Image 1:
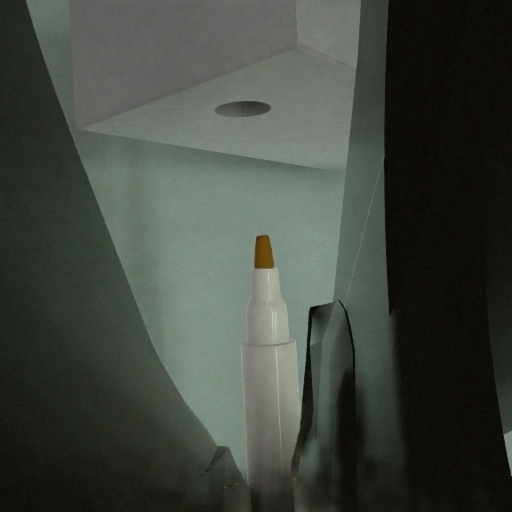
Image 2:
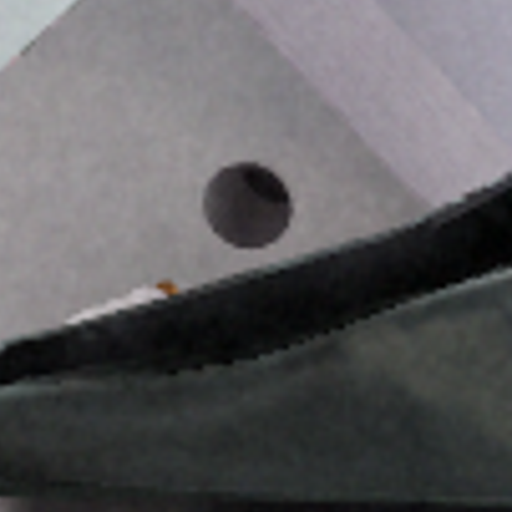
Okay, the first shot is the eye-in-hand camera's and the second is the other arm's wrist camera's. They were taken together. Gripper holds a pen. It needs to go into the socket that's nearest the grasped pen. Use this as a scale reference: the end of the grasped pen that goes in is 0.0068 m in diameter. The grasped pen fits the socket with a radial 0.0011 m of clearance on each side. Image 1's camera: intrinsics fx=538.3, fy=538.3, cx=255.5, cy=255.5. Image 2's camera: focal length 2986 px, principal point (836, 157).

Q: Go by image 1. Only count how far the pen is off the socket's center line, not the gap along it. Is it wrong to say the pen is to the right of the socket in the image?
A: No
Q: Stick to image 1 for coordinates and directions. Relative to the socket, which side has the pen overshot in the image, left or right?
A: Right
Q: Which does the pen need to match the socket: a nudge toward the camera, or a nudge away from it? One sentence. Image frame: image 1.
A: It needs a nudge toward the camera.
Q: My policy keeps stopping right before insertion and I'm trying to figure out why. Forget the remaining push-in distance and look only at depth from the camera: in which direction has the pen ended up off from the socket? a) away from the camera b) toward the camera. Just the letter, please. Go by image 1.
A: a
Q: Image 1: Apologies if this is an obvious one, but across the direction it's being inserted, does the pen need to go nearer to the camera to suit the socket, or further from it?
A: nearer
